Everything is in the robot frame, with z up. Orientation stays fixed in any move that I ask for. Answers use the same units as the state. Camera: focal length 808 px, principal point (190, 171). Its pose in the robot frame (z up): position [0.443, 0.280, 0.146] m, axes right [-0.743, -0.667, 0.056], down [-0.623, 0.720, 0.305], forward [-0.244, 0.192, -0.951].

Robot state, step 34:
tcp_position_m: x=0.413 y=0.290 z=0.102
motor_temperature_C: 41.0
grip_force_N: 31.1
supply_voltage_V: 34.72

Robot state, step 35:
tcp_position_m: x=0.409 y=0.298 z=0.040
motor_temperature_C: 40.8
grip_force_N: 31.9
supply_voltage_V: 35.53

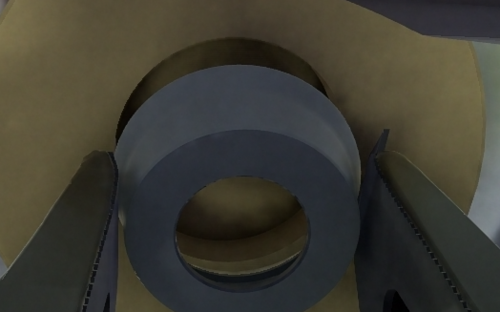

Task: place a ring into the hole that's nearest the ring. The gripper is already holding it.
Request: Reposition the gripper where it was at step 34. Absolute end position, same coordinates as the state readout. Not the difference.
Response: x=0.413 y=0.290 z=0.102

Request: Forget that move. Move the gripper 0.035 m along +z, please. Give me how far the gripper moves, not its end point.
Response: x=0.000 y=0.000 z=0.035

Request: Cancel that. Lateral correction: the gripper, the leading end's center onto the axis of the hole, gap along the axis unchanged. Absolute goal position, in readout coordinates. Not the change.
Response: x=0.409 y=0.297 z=0.040
